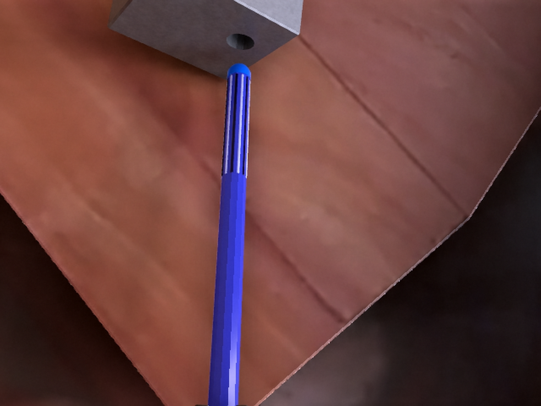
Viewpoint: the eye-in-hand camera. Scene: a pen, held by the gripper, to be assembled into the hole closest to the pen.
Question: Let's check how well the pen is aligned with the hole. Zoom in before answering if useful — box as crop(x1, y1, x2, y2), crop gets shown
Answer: crop(130, 0, 310, 180)
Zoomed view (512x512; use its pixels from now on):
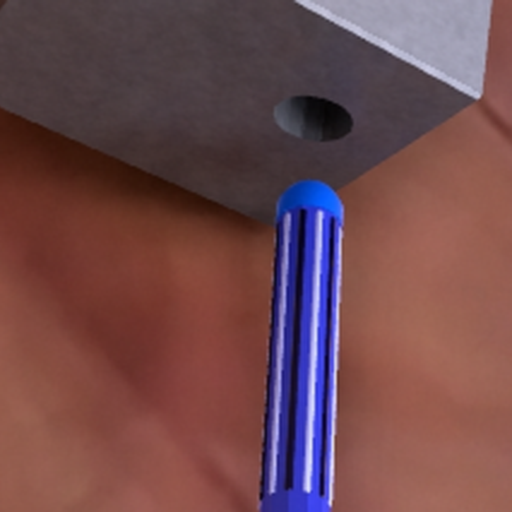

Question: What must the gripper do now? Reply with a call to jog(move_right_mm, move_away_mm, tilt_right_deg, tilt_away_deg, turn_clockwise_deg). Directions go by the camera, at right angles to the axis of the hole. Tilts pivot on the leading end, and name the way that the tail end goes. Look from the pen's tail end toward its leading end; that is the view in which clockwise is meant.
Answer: jog(-0.8, -4.2, -4, 12, 0)

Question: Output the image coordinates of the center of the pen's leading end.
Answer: (310, 196)

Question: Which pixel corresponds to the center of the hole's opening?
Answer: (313, 119)

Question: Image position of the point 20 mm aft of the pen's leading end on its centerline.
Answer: (302, 356)

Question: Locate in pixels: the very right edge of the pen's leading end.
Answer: (343, 200)

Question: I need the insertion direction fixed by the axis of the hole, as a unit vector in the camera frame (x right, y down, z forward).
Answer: [0.11, -0.96, 0.27]

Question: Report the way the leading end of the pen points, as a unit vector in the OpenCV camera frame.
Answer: [0.01, -0.89, 0.46]

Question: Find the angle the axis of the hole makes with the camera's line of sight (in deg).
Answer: 58.0 degrees

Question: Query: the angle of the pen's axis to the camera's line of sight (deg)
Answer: 48.9 degrees

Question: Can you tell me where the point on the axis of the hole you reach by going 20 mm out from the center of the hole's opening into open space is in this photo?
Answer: (288, 297)

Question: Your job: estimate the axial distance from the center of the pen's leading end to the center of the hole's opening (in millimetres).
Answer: 6.4 mm

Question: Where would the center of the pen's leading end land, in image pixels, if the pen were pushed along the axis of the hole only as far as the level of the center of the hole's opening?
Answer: (317, 142)
